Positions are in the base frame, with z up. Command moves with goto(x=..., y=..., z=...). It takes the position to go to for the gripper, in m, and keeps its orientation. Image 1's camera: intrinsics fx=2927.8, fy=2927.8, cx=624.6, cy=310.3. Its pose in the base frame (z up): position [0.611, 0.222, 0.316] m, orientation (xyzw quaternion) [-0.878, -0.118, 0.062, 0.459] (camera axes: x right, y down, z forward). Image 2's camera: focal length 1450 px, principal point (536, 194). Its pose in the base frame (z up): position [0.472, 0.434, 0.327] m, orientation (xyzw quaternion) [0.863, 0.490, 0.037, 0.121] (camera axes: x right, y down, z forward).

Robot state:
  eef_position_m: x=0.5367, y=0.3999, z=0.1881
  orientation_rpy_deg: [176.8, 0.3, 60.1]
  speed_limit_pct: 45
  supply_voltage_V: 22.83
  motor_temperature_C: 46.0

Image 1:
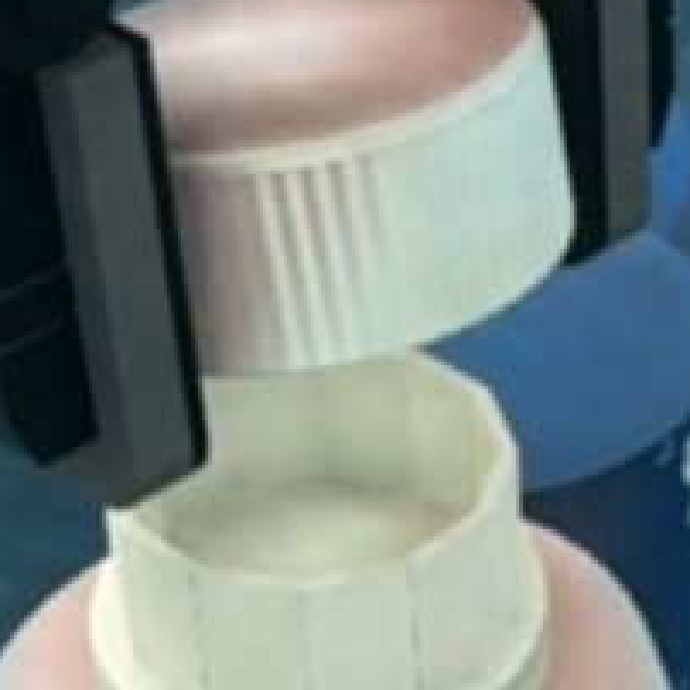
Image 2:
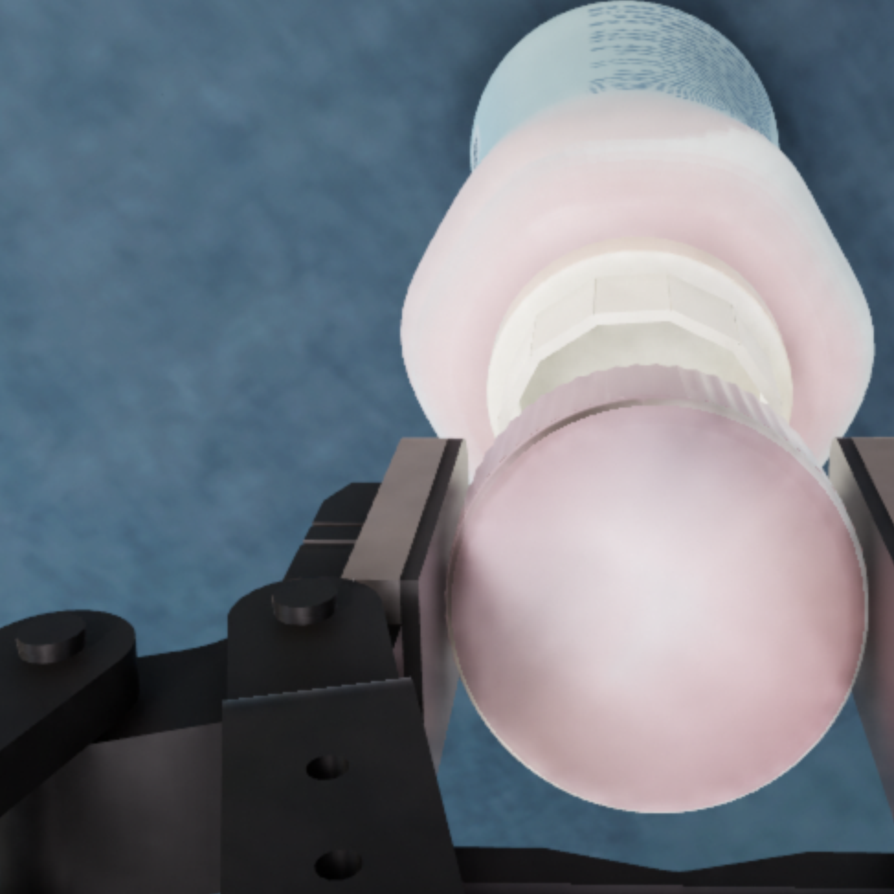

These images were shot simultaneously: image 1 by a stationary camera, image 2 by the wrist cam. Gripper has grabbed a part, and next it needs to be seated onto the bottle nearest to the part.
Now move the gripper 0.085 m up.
goto(x=0.5367, y=0.3999, z=0.2731)
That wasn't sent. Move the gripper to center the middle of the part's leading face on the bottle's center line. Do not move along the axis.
goto(x=0.5339, y=0.4010, z=0.1881)
